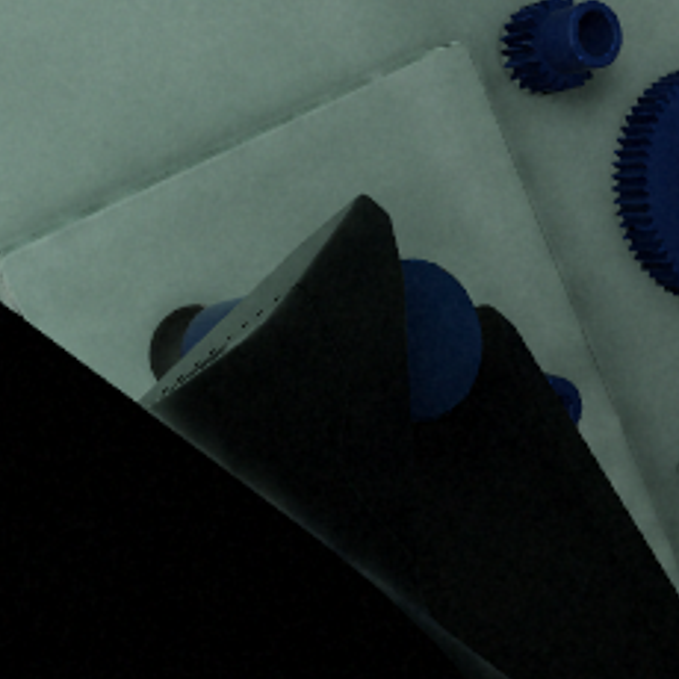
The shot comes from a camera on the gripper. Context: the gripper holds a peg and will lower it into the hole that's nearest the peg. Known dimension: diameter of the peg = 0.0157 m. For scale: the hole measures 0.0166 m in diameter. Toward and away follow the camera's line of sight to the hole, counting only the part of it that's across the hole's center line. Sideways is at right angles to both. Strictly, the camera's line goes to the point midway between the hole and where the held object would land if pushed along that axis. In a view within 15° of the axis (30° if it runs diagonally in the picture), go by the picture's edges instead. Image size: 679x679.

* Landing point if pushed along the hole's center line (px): (175, 328)
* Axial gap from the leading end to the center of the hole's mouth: 31 mm
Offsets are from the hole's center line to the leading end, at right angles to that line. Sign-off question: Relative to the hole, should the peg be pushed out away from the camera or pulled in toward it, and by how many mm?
Out away from the camera, 5 mm
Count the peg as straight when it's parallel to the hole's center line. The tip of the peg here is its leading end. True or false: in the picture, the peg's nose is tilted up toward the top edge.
False
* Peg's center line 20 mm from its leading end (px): (289, 349)
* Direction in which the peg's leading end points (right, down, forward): [-0.45, 0.23, 0.86]
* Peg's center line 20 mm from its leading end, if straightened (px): (279, 379)
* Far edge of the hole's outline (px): (233, 371)
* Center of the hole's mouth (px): (195, 351)
